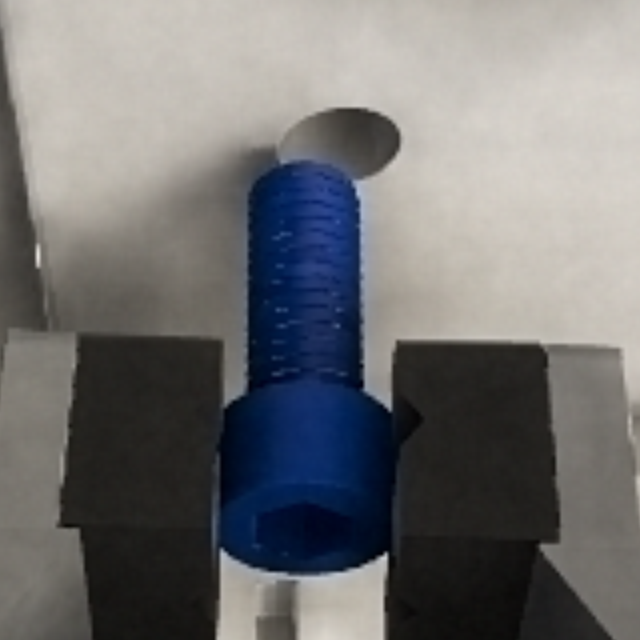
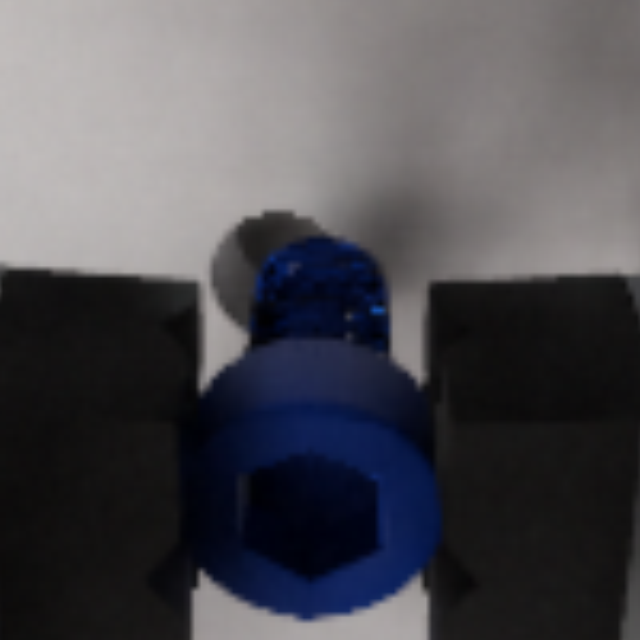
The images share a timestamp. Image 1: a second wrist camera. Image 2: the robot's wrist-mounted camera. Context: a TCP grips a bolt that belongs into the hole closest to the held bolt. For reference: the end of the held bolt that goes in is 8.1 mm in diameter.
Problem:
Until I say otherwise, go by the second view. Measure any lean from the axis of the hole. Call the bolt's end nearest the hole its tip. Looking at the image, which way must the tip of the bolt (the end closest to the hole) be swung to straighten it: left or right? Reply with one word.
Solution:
right

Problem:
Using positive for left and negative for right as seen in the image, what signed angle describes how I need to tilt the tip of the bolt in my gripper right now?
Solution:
-6.1°

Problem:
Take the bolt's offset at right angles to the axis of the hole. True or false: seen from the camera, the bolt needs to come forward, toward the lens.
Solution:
False

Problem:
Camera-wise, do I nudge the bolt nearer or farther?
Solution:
farther

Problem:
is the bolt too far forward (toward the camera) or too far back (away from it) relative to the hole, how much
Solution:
too far forward, 1.6 mm

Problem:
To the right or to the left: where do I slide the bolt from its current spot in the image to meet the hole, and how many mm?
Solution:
To the left, 2.6 mm
